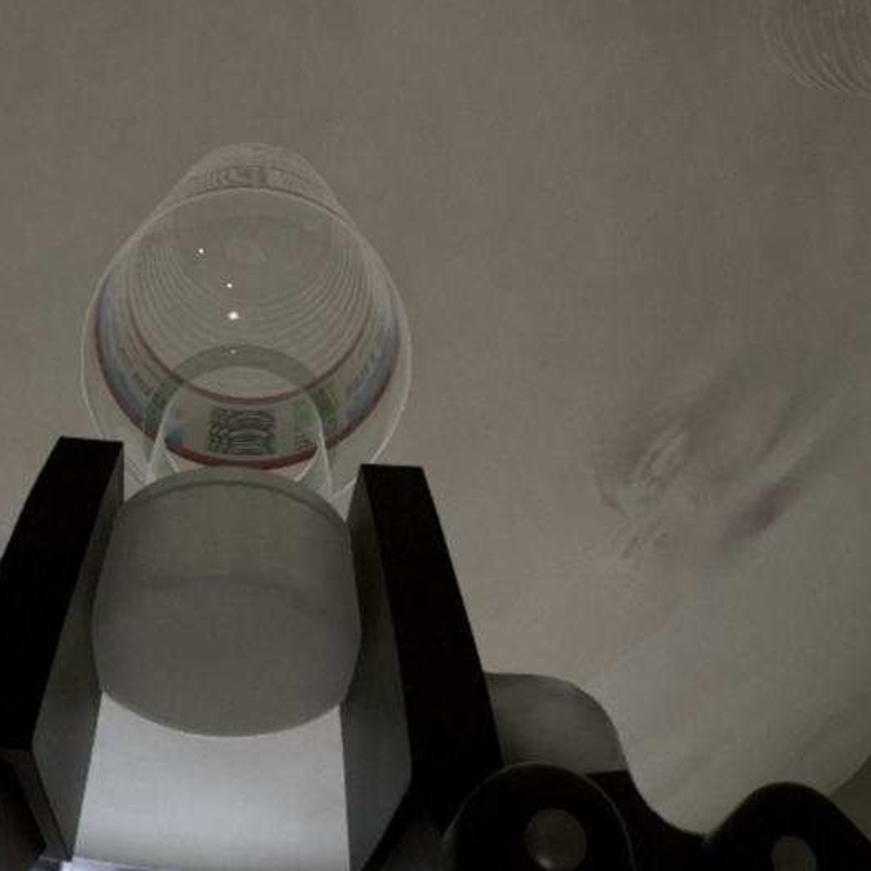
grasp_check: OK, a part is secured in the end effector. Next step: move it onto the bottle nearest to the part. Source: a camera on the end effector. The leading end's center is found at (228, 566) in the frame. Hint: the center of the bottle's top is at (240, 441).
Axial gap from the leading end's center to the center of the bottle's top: 29.8 mm
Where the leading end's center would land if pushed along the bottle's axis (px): (236, 440)
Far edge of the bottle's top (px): (235, 523)
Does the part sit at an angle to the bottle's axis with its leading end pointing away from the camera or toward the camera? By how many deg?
Toward, 5 degrees
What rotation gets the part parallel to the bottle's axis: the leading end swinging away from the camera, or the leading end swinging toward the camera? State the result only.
Away
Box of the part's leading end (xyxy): [103, 466, 354, 645]
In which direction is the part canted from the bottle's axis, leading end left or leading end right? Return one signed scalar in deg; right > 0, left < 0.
0
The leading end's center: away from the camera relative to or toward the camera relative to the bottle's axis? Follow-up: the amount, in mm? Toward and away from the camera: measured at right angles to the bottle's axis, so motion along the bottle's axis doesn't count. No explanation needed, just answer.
Toward, 0.1 mm
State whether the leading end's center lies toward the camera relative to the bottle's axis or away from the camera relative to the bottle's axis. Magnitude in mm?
Toward, 0.1 mm
